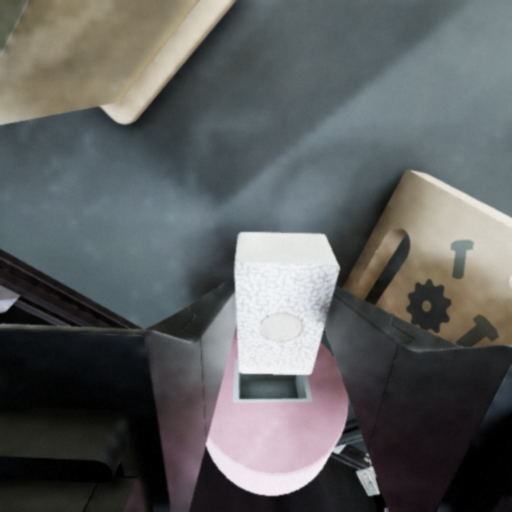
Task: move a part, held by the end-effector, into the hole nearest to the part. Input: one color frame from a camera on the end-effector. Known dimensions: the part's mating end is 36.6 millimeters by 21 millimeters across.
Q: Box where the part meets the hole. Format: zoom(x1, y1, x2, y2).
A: zoom(140, 210, 390, 460)
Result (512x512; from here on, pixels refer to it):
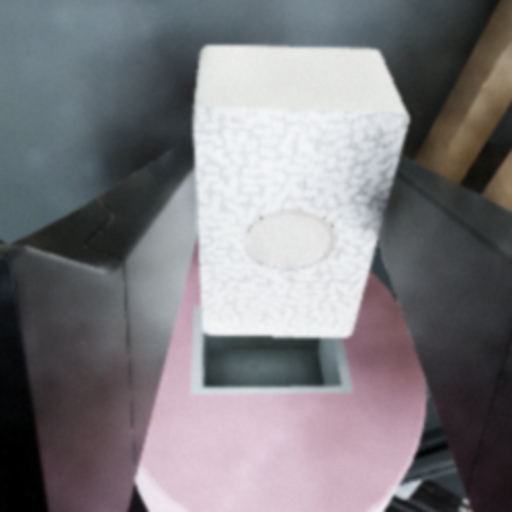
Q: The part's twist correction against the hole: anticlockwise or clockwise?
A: The twist correction is anticlockwise.
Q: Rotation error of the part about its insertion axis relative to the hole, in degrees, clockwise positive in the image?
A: +2
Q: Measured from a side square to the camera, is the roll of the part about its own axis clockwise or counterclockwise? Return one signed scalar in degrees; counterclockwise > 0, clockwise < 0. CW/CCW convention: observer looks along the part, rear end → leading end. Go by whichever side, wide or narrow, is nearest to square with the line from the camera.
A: 8
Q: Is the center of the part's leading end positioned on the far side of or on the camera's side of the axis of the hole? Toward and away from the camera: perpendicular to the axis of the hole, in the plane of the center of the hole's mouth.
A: Far side
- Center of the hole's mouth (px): (268, 346)
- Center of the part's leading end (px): (274, 298)
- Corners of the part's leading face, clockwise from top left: (207, 262), (337, 265), (350, 339), (201, 335)
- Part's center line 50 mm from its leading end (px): (289, 156)
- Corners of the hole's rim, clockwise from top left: (203, 310), (328, 309), (341, 386), (200, 387)
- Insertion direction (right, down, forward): [-0.02, 0.81, 0.58]
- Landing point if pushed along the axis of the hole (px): (269, 338)
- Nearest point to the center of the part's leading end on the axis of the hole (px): (272, 306)
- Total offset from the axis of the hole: 2.3 mm
